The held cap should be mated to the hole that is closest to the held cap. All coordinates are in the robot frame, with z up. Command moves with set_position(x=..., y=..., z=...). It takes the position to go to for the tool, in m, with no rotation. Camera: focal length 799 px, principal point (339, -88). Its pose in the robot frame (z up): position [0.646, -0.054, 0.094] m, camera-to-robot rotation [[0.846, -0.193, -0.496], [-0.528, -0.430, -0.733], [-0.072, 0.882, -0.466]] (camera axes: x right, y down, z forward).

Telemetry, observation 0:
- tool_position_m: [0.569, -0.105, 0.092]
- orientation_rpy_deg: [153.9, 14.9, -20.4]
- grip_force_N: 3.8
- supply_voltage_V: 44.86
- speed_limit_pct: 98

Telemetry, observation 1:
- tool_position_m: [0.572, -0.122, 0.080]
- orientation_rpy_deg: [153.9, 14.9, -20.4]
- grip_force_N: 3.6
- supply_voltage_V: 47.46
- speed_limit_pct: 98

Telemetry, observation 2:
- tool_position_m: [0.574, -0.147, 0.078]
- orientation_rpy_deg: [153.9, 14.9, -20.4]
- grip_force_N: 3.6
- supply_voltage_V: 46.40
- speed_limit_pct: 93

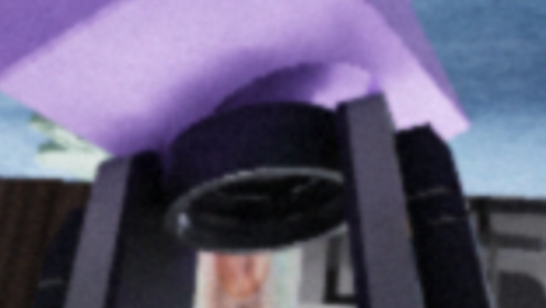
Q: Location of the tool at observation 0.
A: [0.569, -0.105, 0.092]

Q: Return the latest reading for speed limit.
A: 93%

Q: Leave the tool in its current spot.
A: set_position(x=0.574, y=-0.147, z=0.078)

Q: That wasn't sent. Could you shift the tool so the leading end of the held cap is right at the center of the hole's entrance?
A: set_position(x=0.576, y=-0.152, z=0.074)
